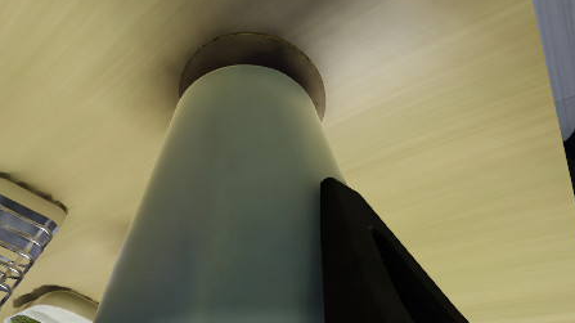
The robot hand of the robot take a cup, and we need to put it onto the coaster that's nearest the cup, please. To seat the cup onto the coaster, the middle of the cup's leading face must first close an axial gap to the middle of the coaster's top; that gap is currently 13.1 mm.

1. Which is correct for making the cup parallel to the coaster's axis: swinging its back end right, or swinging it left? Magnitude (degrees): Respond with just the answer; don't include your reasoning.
left, 8.6°

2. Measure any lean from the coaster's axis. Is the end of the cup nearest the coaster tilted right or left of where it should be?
left

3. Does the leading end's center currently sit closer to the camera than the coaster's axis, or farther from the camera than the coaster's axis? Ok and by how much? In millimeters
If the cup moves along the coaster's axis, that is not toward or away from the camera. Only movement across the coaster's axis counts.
farther, 5.3 mm

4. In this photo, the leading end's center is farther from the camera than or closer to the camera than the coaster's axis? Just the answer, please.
farther
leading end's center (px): (246, 125)
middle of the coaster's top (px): (250, 105)
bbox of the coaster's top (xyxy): [178, 33, 326, 159]
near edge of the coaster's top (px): (266, 35)
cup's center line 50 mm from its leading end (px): (247, 201)
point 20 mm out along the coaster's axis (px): (245, 125)
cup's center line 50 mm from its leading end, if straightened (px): (228, 200)
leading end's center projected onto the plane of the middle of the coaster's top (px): (249, 112)
